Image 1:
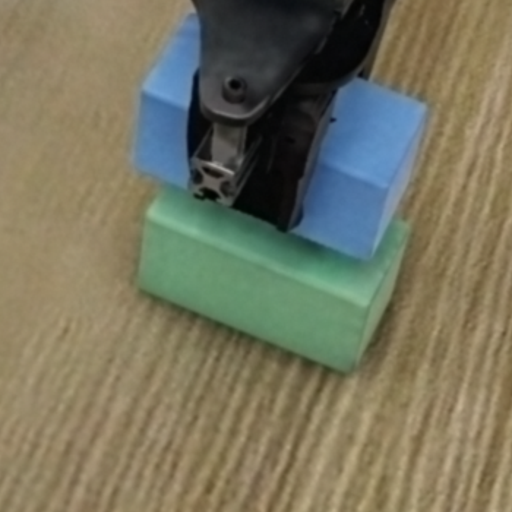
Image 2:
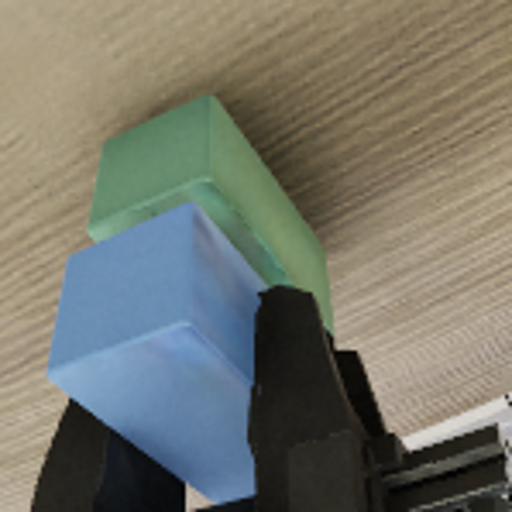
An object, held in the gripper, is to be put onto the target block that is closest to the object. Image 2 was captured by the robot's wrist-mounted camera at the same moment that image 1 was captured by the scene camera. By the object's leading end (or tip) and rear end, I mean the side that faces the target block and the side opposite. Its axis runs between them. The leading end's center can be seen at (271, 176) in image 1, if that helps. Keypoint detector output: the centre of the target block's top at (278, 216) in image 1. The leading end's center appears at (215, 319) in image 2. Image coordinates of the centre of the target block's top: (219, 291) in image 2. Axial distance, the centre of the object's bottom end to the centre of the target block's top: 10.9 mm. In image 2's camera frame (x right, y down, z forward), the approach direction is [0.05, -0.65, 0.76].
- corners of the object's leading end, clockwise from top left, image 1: (178, 91), (409, 182), (368, 265), (129, 170)
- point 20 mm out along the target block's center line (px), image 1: (288, 161)
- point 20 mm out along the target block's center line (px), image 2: (218, 367)
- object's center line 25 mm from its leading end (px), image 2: (213, 425)
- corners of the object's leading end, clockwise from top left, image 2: (64, 254), (193, 195), (342, 371), (230, 409)
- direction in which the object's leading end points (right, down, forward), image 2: [0.04, -0.65, 0.76]
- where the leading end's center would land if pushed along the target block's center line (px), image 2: (215, 278)
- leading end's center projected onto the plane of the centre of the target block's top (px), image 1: (265, 206)

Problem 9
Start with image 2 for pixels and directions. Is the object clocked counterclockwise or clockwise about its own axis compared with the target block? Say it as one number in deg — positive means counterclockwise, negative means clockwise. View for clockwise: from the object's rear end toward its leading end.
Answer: -1

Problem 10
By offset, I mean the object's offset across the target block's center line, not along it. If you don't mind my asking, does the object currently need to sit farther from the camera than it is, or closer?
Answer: farther

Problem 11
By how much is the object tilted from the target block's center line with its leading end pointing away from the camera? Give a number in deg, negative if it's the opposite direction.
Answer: 0

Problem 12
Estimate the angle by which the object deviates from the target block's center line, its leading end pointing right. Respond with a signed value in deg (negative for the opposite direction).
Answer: 0

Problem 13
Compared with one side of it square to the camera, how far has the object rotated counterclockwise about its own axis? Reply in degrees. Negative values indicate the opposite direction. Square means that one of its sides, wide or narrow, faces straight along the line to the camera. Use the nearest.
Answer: 32

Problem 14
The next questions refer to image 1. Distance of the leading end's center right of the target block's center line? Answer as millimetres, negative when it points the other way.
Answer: -3.4

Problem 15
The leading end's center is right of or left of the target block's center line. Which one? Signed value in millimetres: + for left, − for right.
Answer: 3.4

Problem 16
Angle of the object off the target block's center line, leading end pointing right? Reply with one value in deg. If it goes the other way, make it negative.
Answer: 0
